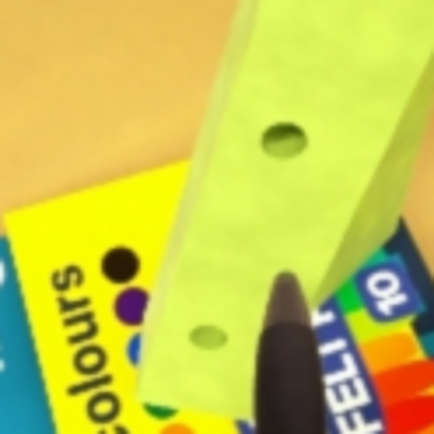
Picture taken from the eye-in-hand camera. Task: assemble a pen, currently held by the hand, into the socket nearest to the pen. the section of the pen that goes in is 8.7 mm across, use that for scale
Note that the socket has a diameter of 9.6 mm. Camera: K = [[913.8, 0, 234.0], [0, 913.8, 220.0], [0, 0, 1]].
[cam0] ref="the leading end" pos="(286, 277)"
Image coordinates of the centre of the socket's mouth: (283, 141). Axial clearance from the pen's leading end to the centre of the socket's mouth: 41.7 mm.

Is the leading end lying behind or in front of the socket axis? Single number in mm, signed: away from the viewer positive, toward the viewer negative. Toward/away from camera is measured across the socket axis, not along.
-2.9

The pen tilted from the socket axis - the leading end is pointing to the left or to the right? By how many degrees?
0.3 degrees right

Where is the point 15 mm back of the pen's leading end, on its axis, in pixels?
(287, 346)

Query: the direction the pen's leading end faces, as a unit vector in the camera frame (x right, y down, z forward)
[0.02, -0.68, 0.74]

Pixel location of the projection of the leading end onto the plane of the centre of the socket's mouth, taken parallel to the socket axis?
(281, 130)

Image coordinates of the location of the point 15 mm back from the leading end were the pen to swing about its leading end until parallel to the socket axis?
(288, 346)
